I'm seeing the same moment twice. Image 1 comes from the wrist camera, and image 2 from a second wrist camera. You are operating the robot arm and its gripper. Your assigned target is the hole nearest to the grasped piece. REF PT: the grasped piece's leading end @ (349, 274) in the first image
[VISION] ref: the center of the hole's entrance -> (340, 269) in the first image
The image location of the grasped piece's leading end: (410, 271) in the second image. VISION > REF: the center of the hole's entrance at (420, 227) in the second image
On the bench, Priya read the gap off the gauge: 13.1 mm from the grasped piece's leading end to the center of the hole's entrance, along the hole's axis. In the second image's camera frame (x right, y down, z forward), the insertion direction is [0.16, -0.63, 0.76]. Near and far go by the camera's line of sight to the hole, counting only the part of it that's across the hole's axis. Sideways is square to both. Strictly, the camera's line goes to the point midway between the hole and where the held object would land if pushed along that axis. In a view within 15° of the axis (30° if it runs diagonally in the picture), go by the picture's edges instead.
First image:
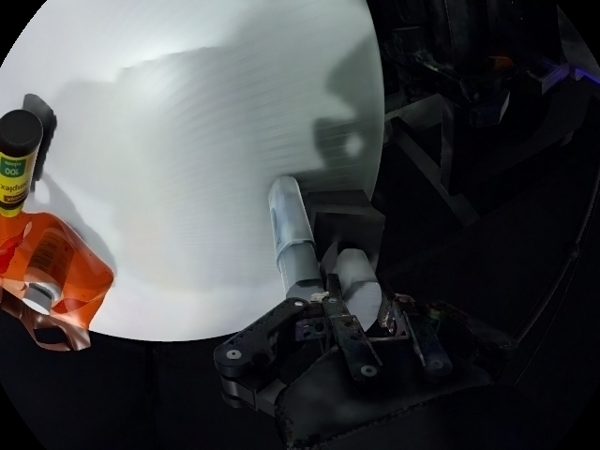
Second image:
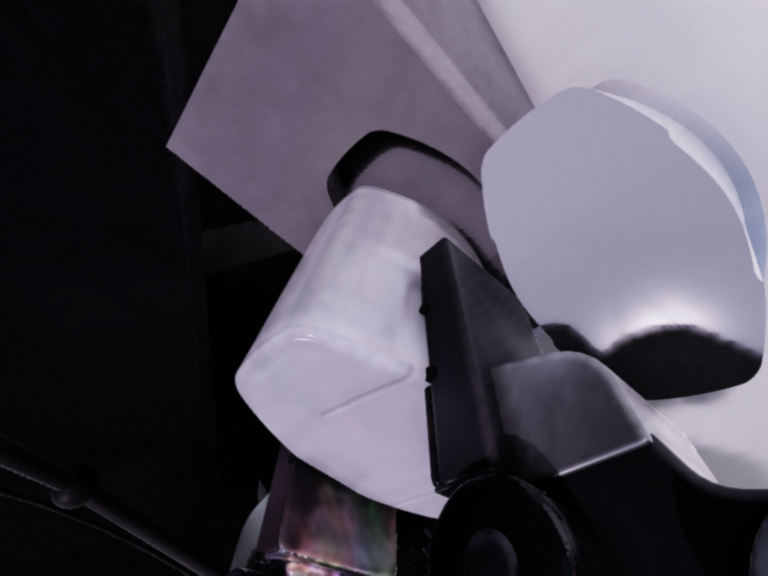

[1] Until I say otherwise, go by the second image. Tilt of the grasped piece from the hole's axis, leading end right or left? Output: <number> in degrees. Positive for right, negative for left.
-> -1
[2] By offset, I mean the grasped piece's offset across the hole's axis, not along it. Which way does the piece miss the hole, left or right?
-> left
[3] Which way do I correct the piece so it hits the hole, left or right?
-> right
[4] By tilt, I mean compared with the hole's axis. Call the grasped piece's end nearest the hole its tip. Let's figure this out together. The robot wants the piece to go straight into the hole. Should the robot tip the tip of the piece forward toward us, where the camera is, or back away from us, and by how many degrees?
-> Forward toward us, 4 degrees.
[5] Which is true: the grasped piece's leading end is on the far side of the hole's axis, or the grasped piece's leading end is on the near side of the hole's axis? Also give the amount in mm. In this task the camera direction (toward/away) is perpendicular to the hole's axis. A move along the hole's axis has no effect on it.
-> 4.7 mm to the far side
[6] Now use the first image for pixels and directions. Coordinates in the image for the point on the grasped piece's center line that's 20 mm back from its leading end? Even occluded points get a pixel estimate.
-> (353, 288)
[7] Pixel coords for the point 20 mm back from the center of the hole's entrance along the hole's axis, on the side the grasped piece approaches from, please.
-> (345, 281)
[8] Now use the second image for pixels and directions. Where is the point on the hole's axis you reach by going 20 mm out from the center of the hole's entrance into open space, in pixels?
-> (413, 273)
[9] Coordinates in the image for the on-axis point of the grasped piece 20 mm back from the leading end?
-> (402, 326)
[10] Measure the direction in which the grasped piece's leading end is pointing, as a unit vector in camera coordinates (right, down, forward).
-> [0.14, -0.58, 0.80]
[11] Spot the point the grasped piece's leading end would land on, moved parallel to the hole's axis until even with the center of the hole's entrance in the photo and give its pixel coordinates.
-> (415, 241)
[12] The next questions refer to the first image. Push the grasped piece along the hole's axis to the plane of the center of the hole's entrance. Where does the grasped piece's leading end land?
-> (345, 267)
